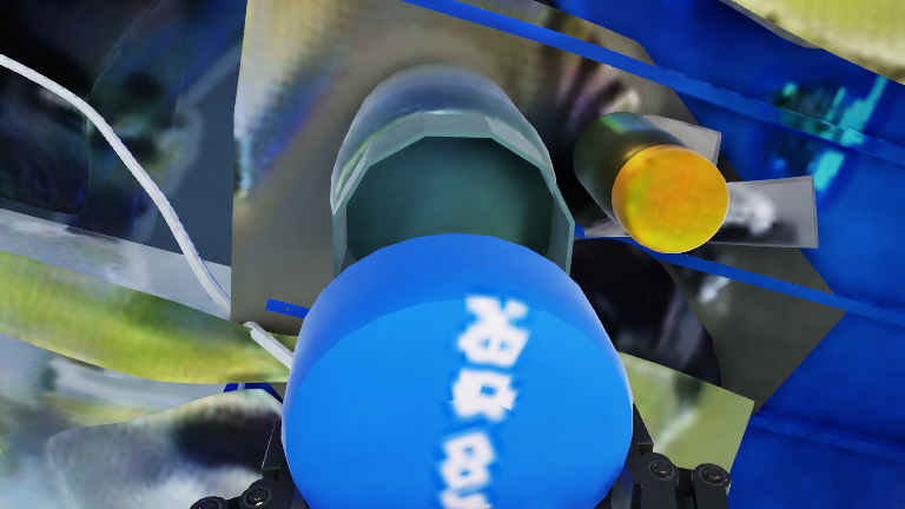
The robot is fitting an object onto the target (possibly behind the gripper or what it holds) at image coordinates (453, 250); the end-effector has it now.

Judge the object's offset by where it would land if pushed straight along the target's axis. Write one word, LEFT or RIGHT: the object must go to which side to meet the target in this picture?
RIGHT
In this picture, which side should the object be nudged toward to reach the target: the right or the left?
It should be nudged toward the right.
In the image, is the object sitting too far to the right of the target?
No
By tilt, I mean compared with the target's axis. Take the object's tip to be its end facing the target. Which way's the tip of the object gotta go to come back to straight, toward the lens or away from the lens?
Away
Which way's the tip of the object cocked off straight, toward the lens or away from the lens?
Toward
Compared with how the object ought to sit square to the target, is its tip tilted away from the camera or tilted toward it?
Toward it
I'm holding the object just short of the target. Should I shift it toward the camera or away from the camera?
I should shift it toward the camera.
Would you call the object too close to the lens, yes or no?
No
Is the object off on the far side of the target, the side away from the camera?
Yes
